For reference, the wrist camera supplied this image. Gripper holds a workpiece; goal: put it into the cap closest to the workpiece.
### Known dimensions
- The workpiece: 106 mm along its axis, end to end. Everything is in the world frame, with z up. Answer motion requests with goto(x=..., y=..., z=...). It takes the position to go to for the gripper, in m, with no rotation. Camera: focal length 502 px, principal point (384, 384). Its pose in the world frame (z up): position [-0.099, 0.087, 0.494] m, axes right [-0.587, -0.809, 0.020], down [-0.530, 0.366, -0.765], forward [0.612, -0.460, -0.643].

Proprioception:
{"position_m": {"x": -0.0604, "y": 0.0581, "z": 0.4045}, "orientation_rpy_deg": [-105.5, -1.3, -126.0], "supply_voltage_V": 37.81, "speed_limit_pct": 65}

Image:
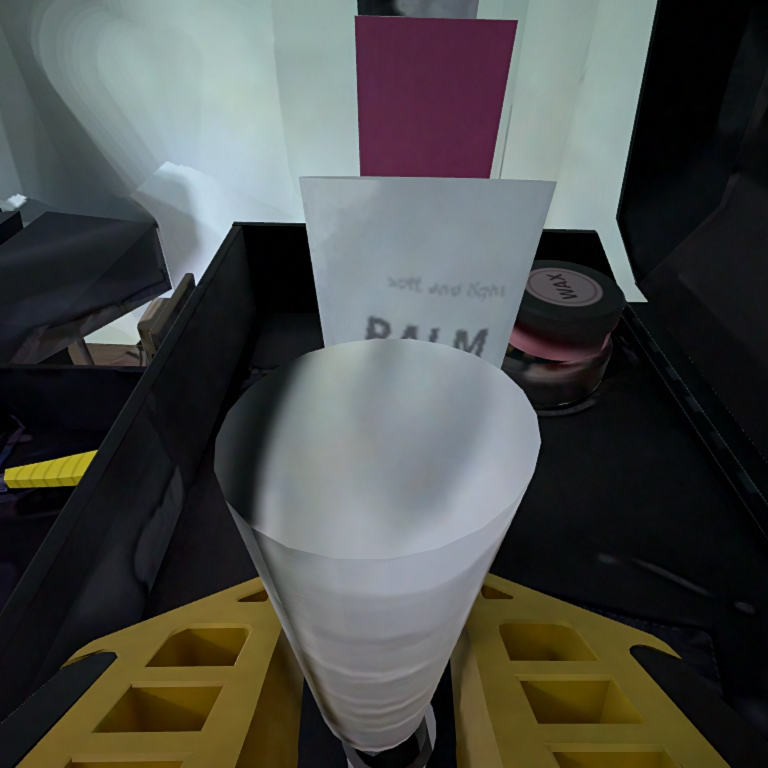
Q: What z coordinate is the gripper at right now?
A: 0.4045

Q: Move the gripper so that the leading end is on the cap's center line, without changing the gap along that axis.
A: goto(x=-0.0642, y=0.0560, z=0.4045)

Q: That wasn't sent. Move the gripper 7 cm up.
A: goto(x=-0.0604, y=0.0581, z=0.4745)

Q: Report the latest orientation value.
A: [-105.5, -1.3, -126.0]
